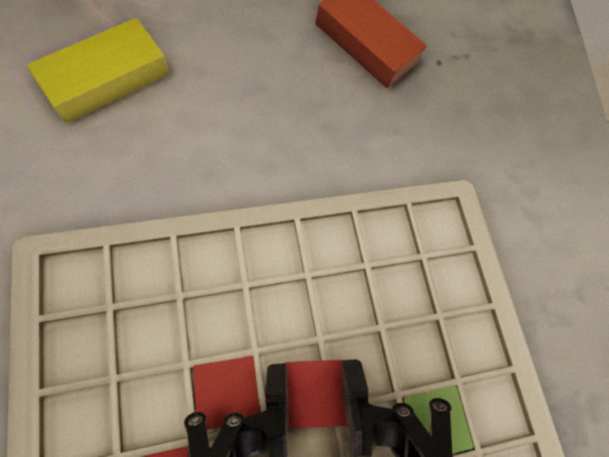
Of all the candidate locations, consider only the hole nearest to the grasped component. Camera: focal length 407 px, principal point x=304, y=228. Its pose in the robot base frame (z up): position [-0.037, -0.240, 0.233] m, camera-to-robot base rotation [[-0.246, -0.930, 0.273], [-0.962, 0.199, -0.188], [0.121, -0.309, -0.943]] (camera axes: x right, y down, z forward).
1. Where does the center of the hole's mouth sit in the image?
x=294, y=380
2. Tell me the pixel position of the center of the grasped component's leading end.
x=315, y=392
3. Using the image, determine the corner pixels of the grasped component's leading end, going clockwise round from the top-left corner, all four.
x=283, y=361, x=343, y=359, x=347, y=424, x=285, y=427
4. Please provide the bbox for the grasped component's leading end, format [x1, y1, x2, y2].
[283, 359, 347, 427]
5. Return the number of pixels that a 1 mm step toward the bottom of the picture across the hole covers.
2.5
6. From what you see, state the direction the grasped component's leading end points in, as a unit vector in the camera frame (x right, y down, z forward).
[-0.01, 0.26, 0.97]
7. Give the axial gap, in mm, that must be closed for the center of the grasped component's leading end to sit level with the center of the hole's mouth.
Unclear when looking along the axis: probably 0 to 10 mm. A look from the side would settle it.
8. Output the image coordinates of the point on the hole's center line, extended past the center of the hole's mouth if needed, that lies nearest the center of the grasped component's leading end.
x=294, y=380
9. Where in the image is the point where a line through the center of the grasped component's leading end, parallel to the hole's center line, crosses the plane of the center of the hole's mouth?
x=314, y=392
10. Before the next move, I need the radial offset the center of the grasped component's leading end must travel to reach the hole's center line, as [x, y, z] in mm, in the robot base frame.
[6.8, 7.2, 0.0]
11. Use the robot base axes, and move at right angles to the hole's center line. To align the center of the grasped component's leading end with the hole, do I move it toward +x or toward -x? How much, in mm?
6.8 mm +x
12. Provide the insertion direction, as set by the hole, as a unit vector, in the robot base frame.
[0.00, 0.00, -1.00]
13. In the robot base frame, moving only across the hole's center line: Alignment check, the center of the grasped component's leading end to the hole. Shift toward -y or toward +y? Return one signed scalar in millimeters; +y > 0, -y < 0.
+7.2
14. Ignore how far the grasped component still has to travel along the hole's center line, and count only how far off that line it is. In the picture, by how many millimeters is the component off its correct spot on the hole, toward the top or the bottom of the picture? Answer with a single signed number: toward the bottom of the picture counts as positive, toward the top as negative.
+4.8 mm
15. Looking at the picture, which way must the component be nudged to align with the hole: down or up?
Up
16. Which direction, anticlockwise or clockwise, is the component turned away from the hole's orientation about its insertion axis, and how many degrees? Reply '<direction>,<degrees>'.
clockwise,8.3
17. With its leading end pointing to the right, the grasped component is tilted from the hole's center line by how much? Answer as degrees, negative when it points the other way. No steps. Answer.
+6.2
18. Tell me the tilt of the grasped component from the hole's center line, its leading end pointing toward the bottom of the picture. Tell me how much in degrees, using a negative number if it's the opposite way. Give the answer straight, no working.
-3.3
